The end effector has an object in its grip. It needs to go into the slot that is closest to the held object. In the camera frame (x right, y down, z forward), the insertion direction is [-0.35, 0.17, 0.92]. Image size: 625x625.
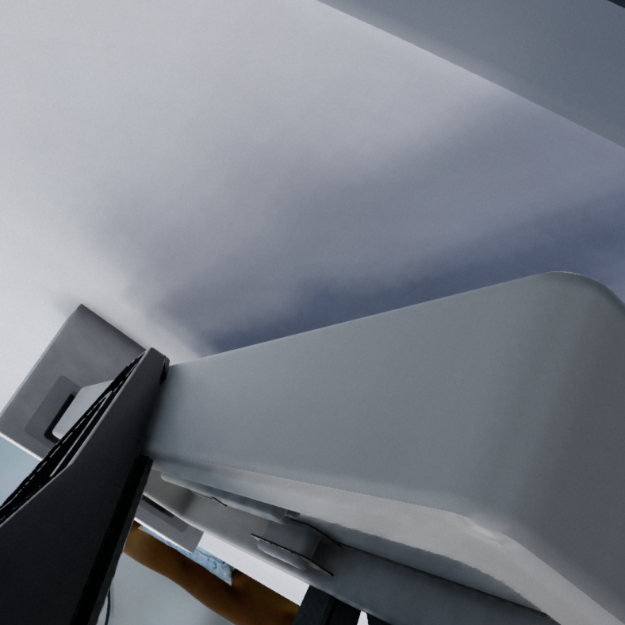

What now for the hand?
Move the object 3.0 mm away from the camera. Then slide it straight in.
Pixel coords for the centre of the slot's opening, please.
[123, 455]
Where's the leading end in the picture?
[137, 457]
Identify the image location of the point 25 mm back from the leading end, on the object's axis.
[160, 463]
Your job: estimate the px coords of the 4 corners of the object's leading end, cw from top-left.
[82, 386], [215, 478], [189, 525], [50, 433]
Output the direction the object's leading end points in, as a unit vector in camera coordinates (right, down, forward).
[-0.35, 0.14, 0.93]
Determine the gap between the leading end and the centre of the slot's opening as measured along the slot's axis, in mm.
27.3
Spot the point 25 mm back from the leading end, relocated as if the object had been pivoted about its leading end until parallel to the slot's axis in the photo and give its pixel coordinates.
[161, 460]
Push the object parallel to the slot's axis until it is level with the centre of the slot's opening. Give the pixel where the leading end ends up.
[116, 454]
